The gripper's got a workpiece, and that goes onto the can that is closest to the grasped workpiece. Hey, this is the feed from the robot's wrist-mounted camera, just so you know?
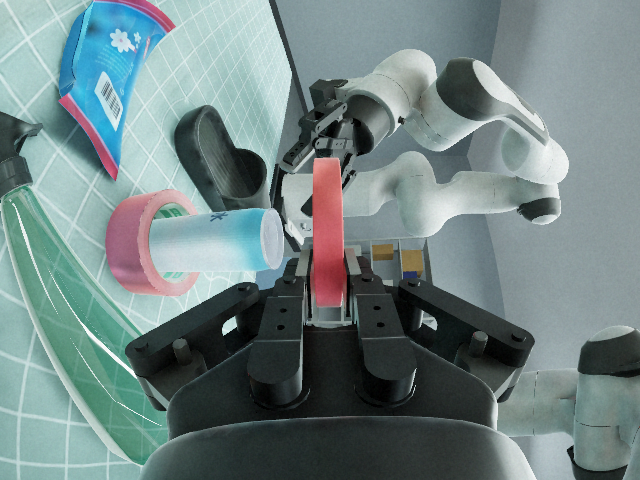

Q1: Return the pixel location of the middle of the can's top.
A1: (274, 238)

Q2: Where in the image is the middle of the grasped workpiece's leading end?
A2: (316, 232)

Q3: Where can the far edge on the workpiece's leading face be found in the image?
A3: (318, 232)

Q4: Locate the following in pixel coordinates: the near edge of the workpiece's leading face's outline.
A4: (312, 232)

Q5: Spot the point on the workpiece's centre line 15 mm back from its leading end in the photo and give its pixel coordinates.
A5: (339, 232)

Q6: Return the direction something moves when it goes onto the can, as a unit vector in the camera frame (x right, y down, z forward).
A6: [-0.98, 0.05, 0.18]

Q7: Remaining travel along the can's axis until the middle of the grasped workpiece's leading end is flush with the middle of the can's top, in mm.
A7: 40.9 mm

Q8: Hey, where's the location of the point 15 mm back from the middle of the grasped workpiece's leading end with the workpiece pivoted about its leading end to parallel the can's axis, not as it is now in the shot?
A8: (339, 231)

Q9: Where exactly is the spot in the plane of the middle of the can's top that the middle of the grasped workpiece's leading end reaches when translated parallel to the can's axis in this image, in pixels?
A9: (258, 236)

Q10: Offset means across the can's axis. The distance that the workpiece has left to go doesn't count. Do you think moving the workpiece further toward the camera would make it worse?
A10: Yes

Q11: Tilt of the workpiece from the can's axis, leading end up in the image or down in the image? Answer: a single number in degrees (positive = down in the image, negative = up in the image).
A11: -2

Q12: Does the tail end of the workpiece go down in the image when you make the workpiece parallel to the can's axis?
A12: No

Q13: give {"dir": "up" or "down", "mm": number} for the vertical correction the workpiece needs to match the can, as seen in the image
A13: {"dir": "down", "mm": 2.5}

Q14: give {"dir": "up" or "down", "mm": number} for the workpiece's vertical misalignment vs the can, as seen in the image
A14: {"dir": "up", "mm": 2.5}

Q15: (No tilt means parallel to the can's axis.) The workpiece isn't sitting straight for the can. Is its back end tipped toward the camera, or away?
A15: Away

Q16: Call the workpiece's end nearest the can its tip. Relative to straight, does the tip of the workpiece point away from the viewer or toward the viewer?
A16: toward
